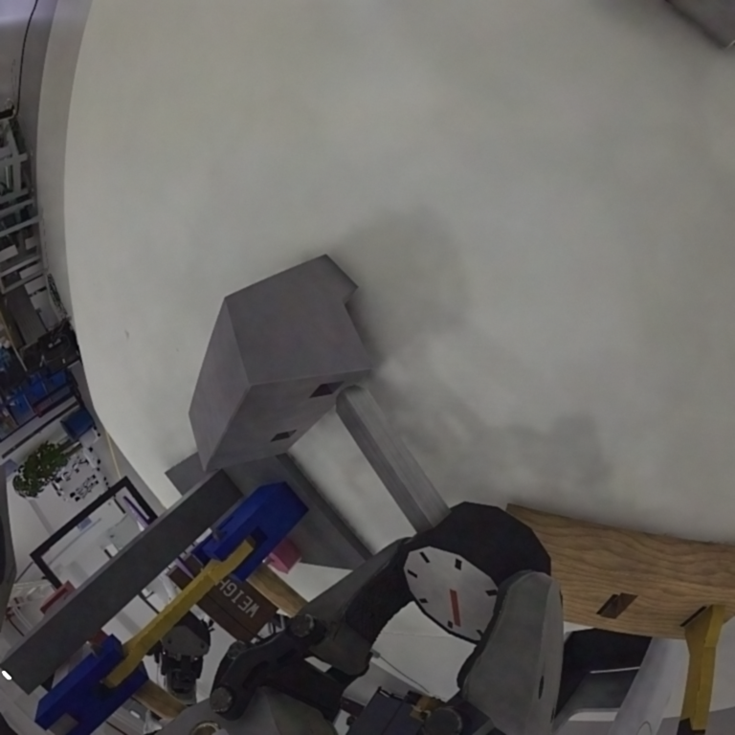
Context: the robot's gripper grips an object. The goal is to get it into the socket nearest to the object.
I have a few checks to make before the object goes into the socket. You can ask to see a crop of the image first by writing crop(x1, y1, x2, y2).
crop(270, 330, 420, 480)
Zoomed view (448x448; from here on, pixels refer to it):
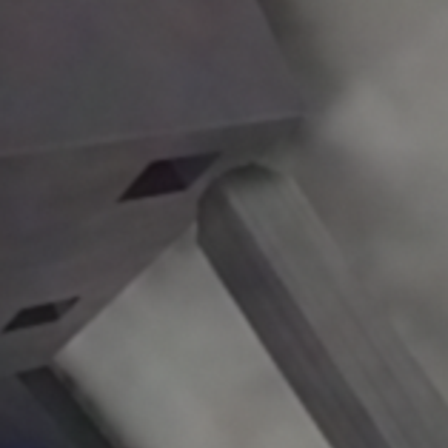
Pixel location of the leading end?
[223, 179]
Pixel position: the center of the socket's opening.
[169, 176]
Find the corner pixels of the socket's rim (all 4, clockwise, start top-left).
[151, 161], [226, 149], [186, 190], [114, 203]
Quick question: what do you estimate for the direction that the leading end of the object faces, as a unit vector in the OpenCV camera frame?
[-0.55, -0.79, 0.28]
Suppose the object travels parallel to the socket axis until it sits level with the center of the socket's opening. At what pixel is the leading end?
[213, 155]
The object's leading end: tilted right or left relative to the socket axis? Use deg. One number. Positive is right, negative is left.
-9.8
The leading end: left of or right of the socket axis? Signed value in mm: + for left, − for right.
-5.2
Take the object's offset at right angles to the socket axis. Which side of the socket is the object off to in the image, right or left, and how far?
Right, 5.2 mm
